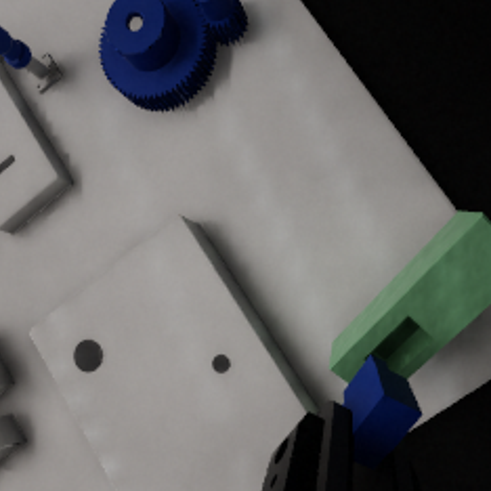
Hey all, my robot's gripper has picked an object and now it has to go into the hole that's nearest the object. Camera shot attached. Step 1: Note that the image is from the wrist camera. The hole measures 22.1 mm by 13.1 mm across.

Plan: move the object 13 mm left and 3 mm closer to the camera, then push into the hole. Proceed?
Not yet. That move goes the wrong way. Tilt the object's back end 3.9° left and 2.2° closer to the camera, pivoting on its leading end. Turn it 9.0° clockwise, as seen from its back end. Shift the object 13 mm right and 3 mm closer to the camera. Then push it straight in.
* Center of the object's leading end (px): (366, 378)
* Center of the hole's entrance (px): (398, 349)
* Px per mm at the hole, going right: 2.9
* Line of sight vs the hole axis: 27.0°
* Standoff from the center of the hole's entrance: 10 mm
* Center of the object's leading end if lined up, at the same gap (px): (402, 362)
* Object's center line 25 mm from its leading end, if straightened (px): (371, 429)
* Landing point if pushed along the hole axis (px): (365, 364)
